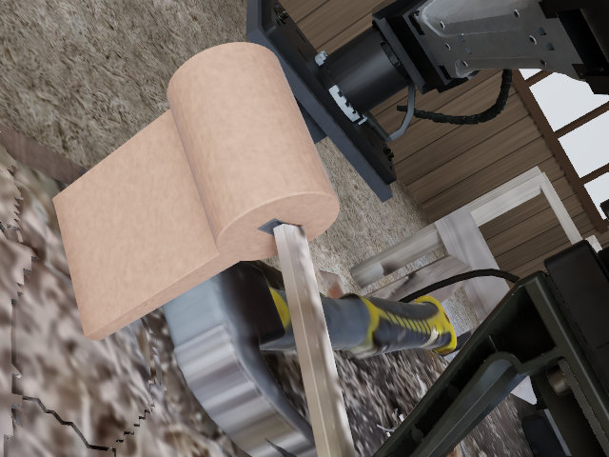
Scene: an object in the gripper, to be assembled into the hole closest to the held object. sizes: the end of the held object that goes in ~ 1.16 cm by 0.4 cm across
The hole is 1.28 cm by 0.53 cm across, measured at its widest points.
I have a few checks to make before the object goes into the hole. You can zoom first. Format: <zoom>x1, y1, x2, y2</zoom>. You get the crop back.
<zoom>200, 170, 390, 360</zoom>
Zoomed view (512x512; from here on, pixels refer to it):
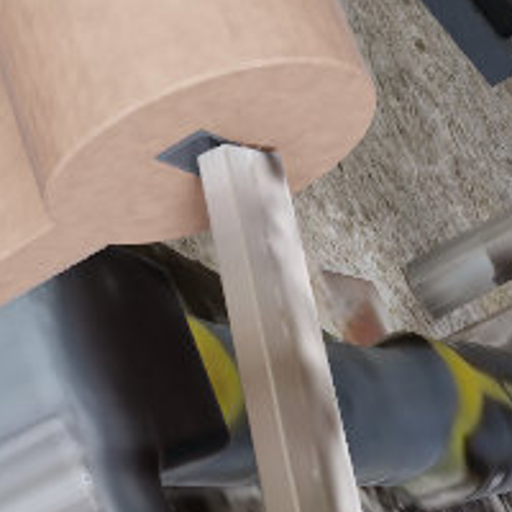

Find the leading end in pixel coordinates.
(238, 151)

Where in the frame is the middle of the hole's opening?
(214, 159)

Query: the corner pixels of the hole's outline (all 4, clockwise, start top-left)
(163, 158), (203, 133), (263, 159), (225, 182)

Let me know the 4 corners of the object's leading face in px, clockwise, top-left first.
(193, 150), (223, 136), (282, 152), (253, 165)

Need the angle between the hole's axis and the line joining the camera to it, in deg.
66°

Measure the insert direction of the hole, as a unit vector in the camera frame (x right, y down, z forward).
[-0.34, -0.85, 0.40]

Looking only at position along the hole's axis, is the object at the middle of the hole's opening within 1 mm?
yes

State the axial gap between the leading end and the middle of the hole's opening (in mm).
1 mm

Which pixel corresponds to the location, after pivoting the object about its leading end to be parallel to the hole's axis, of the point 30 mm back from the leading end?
(336, 405)

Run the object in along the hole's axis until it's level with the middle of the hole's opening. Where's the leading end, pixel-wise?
(237, 147)

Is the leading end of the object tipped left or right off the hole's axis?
right

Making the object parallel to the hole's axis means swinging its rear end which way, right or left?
right

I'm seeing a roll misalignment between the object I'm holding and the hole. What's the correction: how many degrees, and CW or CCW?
7° CW

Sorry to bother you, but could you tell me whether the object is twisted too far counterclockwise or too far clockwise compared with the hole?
Counterclockwise

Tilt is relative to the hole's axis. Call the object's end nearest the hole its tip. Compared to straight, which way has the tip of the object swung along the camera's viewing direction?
Toward the camera

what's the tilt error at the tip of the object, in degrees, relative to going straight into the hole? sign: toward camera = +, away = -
+5°

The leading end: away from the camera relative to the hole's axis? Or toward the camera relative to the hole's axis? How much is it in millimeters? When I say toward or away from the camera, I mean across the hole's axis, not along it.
toward, 1 mm

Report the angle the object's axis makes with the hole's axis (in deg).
10°
